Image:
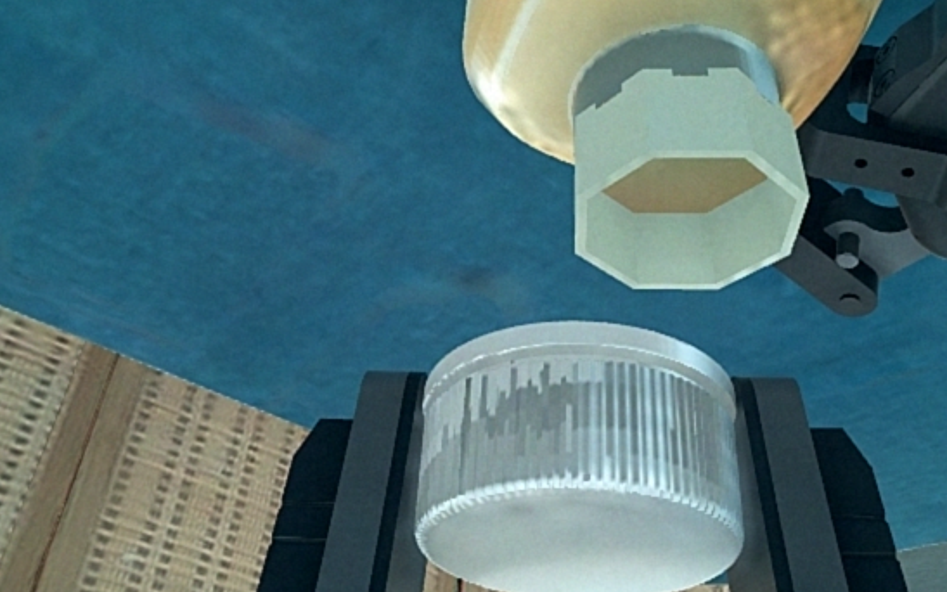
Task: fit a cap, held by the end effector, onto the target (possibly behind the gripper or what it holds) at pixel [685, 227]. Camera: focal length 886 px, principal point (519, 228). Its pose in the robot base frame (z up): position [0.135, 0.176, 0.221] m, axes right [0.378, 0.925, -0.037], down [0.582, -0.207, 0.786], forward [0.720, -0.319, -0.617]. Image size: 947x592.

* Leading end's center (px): (577, 403)
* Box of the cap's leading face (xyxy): [424, 319, 734, 467]
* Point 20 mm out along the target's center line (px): (698, 361)
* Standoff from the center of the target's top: 23 mm
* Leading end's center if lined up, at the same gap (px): (701, 385)
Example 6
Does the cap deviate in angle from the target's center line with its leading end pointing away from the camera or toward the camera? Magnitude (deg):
0.7° away
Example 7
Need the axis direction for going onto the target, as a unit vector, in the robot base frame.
[0.00, 0.00, -1.00]
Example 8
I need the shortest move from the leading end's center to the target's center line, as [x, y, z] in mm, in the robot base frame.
[0.3, 14.9, 0.0]
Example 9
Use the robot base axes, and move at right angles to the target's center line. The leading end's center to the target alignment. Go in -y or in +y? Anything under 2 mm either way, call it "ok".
+y
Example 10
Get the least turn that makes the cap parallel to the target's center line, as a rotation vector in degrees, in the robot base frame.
[0, 1, 0]
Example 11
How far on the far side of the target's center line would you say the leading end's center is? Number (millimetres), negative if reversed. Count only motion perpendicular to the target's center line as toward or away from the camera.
4
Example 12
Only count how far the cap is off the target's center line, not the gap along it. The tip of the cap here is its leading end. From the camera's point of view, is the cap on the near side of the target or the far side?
The far side.
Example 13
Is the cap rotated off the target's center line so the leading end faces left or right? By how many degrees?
0.3° right
